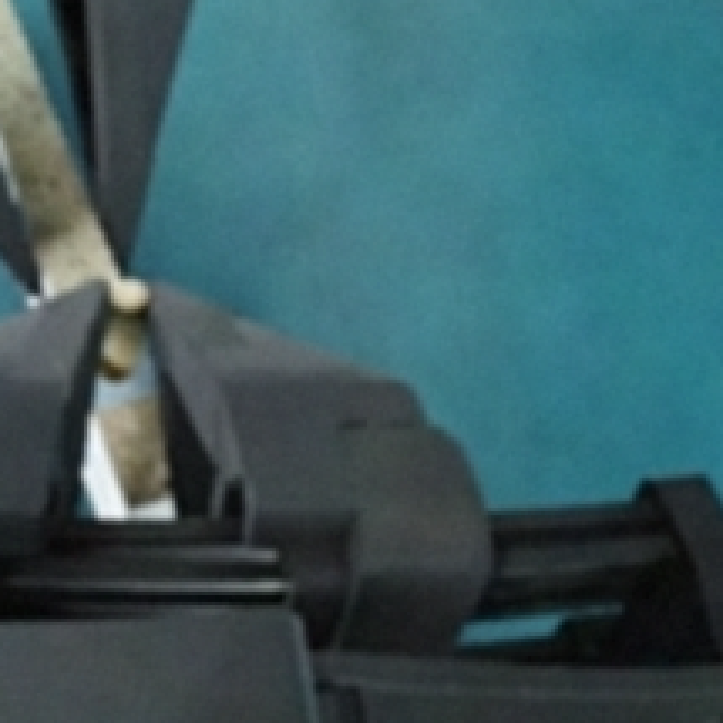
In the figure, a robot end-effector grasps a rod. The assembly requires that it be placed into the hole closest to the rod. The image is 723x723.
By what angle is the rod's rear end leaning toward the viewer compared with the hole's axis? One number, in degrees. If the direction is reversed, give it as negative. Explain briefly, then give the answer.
Leading end at (124, 354)
20 mm back along its center line: (128, 307)
If it were straight, that would be at (128, 306)
The difference has a component of 1.2 px toward the viewer
At about 4.37 px/mm, that's 1.2 / 4.37 = 0.3 mm
Its rear end leans asin(0.3 / 20) = 1° that way, so its leading end points away from the viewer
Final answer: 1

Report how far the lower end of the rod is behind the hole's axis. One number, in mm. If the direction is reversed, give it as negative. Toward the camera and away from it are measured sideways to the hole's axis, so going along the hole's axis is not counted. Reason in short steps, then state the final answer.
Leading end at (124, 354), hole at (115, 368)
Gap along the axis ≈ 5.7 mm
Pushed straight in, it lands at (123, 366)
Its miss has a component of 2.9 px away from the viewer
Scale that way ≈ 4.01 px/mm
Offset = 2.9 / 4.01 = 0.7 mm
Final answer: 0.7
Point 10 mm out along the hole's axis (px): (116, 347)
